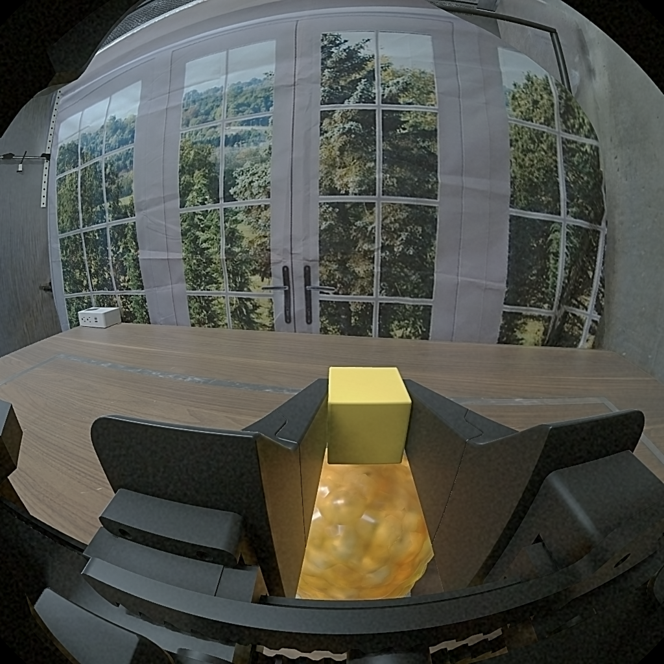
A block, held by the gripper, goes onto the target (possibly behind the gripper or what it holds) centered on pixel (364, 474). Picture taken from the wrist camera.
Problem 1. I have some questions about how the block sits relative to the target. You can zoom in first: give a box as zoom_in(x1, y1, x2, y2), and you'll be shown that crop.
zoom_in(260, 360, 440, 540)
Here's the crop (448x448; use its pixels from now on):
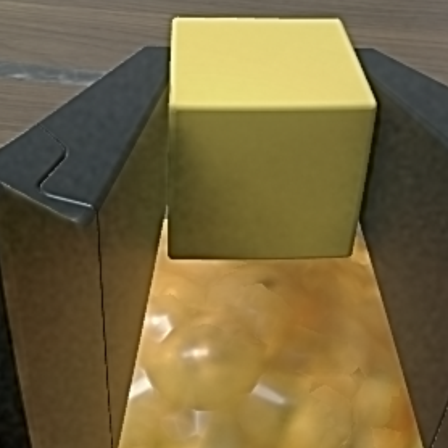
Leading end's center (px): (254, 205)
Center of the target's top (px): (258, 285)
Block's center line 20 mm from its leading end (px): (263, 87)
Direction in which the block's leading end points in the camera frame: [-0.01, 0.95, 0.31]
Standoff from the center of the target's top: 22 mm
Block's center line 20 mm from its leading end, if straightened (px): (261, 85)
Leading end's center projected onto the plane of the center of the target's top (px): (246, 312)
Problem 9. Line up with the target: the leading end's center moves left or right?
Right
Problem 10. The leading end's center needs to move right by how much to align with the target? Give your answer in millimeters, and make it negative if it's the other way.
2
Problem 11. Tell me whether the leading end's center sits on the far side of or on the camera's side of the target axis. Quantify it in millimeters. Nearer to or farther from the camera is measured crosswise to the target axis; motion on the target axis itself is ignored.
Camera's side, 7 mm
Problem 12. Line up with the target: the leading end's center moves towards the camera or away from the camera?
Away
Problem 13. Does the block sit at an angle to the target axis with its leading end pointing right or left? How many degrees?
Left, 1°
